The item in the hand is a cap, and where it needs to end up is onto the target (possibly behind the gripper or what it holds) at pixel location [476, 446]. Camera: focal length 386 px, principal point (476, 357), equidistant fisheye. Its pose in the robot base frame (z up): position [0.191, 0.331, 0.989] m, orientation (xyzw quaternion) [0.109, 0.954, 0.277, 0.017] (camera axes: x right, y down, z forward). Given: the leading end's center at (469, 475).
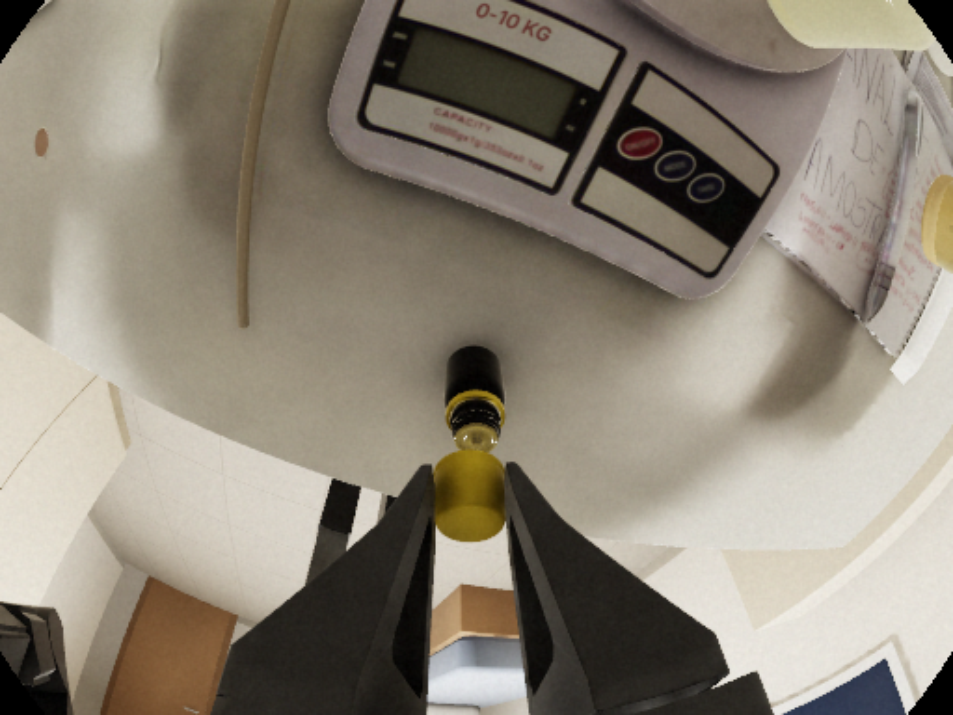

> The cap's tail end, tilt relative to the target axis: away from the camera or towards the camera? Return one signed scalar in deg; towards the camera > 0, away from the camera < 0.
+3
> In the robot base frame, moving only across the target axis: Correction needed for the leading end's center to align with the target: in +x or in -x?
-x
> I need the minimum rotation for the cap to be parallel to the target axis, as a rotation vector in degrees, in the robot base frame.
[-3, 1, 0]
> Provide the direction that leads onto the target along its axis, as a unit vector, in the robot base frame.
[0.00, 0.00, -1.00]
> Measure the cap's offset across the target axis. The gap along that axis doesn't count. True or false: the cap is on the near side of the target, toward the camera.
True
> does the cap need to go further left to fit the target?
no
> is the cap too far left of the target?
yes
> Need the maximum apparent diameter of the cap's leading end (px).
72 px
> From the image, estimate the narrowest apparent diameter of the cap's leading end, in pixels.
49 px
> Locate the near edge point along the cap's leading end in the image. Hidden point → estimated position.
(468, 449)
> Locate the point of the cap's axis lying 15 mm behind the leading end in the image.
(470, 513)
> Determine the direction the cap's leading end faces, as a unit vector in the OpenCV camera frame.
[-0.03, -0.49, 0.87]
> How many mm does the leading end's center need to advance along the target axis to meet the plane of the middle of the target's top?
18.7 mm
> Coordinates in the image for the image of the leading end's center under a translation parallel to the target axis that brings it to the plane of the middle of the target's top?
(468, 433)
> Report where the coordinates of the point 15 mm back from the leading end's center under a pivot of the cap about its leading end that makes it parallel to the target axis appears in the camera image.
(470, 515)
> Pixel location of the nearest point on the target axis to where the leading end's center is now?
(478, 488)
